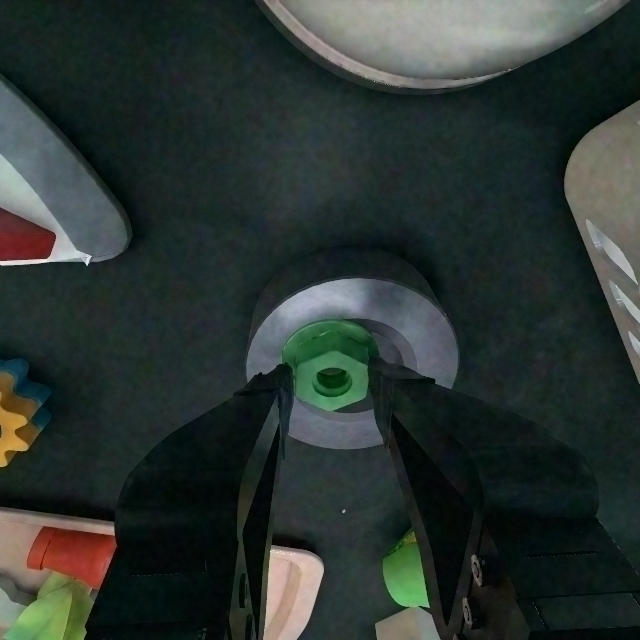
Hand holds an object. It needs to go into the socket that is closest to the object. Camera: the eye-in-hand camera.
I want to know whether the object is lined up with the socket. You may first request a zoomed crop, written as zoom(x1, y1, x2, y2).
zoom(170, 220, 470, 520)
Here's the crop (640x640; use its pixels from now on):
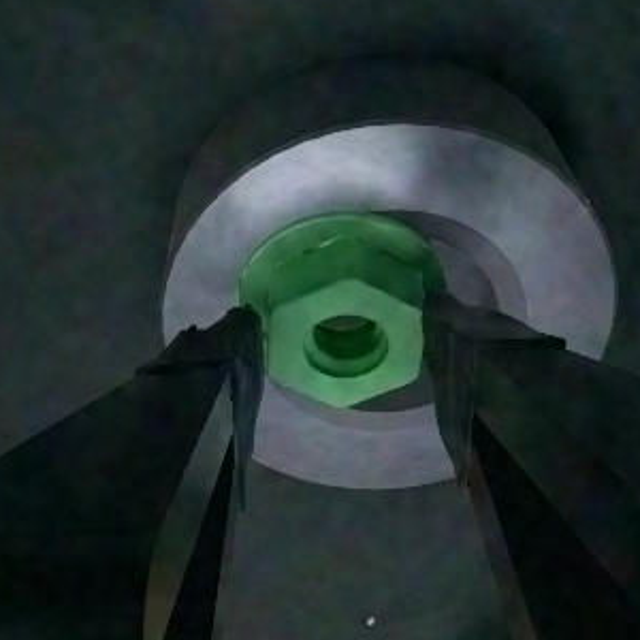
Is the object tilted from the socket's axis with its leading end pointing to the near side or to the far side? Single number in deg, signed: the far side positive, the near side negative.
-4
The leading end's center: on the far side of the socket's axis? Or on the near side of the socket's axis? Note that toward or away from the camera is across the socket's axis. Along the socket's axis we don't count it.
near side
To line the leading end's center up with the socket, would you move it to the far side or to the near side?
far side
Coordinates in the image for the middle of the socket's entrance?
(389, 328)
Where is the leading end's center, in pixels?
(342, 295)
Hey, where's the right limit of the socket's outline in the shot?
(500, 314)
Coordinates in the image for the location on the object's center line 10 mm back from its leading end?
(345, 336)
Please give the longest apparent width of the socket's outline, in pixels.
222
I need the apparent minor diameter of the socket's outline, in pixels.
176
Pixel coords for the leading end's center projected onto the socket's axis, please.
(390, 336)
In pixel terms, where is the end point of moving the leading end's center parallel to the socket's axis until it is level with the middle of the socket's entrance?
(341, 288)
